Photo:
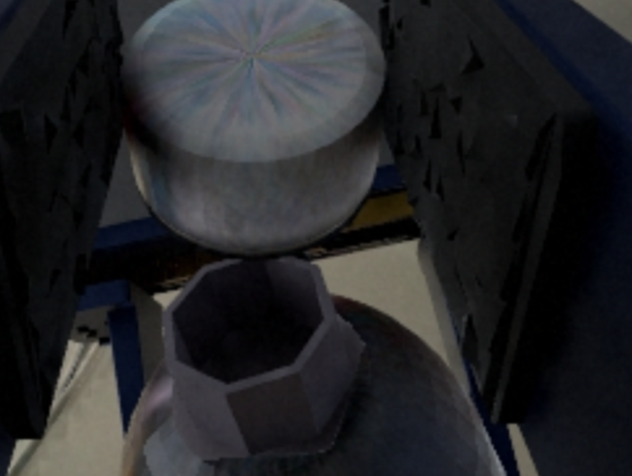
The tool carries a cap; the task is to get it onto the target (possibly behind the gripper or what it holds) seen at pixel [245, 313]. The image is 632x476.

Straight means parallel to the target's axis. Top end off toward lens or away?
toward
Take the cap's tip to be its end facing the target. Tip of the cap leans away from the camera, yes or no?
Yes
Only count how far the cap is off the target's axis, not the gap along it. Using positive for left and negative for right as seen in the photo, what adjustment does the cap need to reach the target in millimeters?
+7.6 mm
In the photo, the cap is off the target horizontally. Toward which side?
The right side
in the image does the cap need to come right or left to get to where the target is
left
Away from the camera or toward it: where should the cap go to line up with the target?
Toward it
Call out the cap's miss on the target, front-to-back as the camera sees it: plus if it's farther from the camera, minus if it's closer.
+5.3 mm
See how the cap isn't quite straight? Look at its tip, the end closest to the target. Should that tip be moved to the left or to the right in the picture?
Right
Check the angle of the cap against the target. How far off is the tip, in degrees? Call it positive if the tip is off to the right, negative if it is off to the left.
-8°
